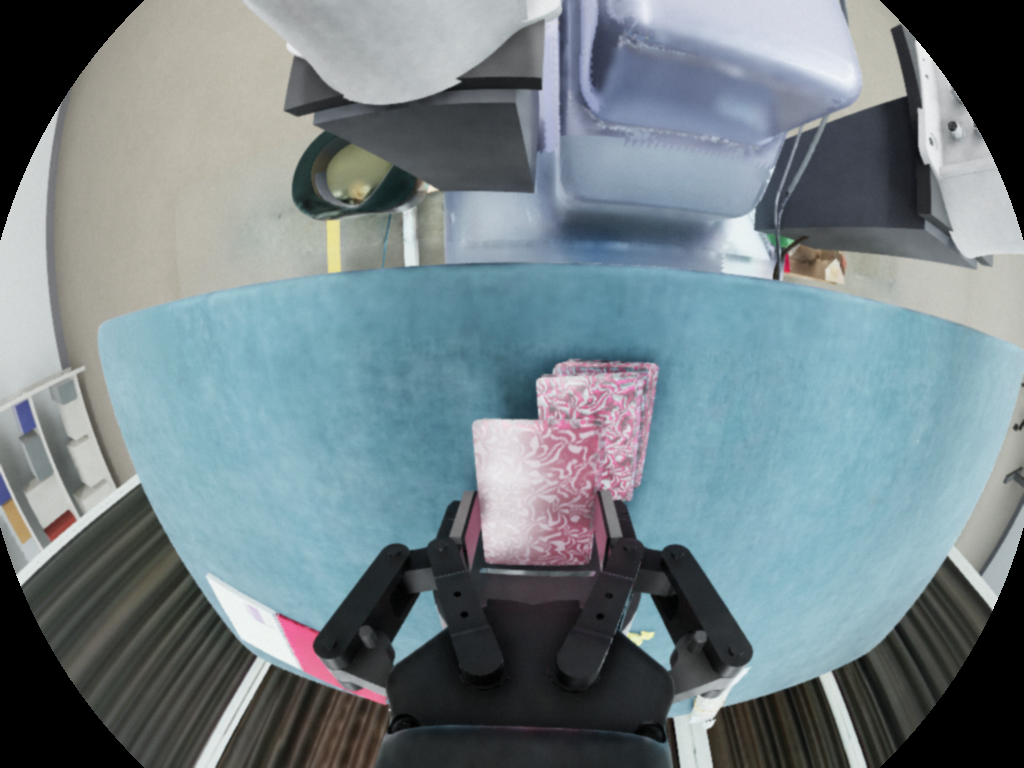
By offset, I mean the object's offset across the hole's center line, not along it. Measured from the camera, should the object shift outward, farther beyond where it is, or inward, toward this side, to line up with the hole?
Inward
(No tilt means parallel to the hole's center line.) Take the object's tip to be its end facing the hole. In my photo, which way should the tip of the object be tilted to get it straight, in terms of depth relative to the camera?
Away from the camera
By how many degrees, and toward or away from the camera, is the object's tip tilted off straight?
2 degrees, toward the camera.
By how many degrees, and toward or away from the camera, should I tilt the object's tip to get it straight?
2 degrees, away from the camera.
